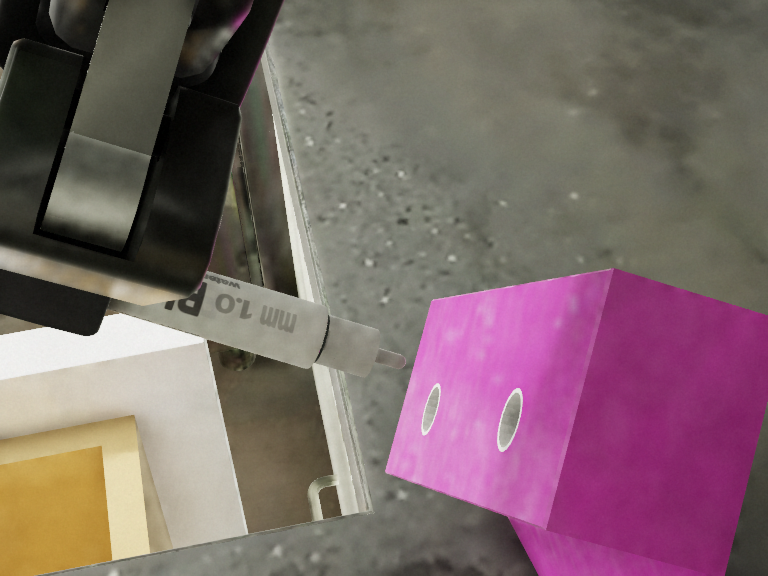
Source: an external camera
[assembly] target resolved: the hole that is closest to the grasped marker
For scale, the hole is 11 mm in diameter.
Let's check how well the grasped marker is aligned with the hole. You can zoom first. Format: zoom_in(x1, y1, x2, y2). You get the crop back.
zoom_in(180, 156, 600, 576)
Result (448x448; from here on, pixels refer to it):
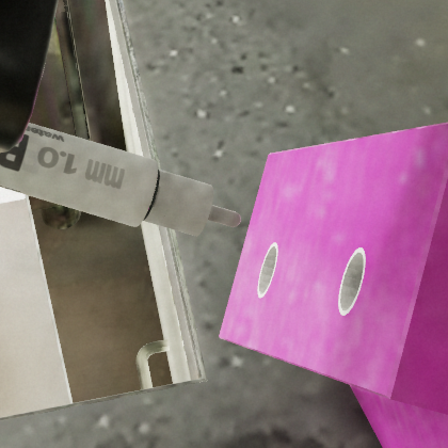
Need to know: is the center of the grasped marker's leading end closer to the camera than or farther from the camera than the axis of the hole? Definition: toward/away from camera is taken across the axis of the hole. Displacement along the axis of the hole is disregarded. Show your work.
Leading end at (240, 221), hole at (351, 281)
Gap along the axis ≈ 24.8 mm
Pushed straight in, it lands at (371, 259)
Its miss has a component of 13.3 px closer to the camera
Scale that way ≈ 1.6 px/mm
Offset = 13.3 / 1.6 = 8.3 mm
So: Closer
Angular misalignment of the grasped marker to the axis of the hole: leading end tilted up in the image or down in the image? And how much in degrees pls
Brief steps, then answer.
Leading end at (240, 221)
30 mm back along its center line: (78, 173)
If it were straight, that would be at (75, 174)
The difference has a component of 1.6 px up in the image
At about 5.86 px/mm, that's 1.6 / 5.86 = 0.3 mm
Its tail end leans asin(0.3 / 30) = 1° that way, so its leading end points down in the image
So: Down, 1°
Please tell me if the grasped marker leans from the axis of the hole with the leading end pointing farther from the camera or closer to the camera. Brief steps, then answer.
Leading end at (240, 221)
30 mm back along its center line: (78, 173)
If it were straight, that would be at (75, 174)
The difference has a component of 1.4 px closer to the camera
At about 0.61 px/mm, that's 1.4 / 0.61 = 2.3 mm
Its tail end leans asin(2.3 / 30) = 4° that way, so its leading end points farther from the camera
So: Farther
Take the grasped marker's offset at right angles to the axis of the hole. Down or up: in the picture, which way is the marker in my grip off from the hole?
up
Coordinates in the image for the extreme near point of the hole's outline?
(360, 284)
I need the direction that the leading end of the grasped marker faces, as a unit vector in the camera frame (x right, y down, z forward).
[0.92, 0.29, 0.26]
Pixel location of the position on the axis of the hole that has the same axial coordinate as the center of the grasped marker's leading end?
(223, 245)
